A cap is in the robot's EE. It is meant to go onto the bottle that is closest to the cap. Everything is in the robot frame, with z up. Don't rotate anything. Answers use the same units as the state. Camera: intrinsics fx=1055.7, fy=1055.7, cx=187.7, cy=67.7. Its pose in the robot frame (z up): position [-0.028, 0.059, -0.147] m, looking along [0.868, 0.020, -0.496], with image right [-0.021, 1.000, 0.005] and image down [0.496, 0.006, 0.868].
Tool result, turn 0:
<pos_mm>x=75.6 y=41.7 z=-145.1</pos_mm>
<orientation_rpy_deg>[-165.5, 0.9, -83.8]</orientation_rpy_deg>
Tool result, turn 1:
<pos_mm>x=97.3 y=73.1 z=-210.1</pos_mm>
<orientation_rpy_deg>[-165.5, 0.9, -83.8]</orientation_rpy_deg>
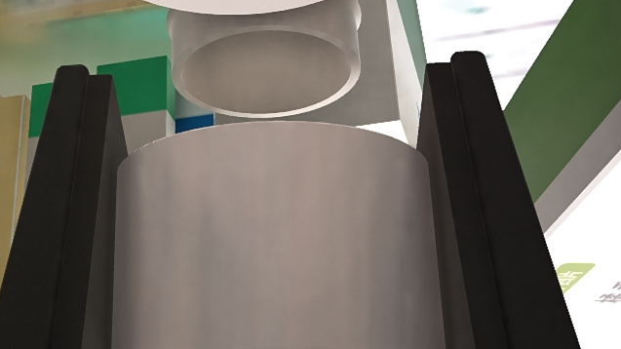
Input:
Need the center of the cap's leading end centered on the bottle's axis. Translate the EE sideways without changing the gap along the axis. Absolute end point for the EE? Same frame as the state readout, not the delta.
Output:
x=97.6 y=73.0 z=-210.1
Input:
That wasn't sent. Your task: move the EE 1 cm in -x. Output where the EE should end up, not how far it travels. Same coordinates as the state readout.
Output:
x=87.3 y=73.1 z=-210.1
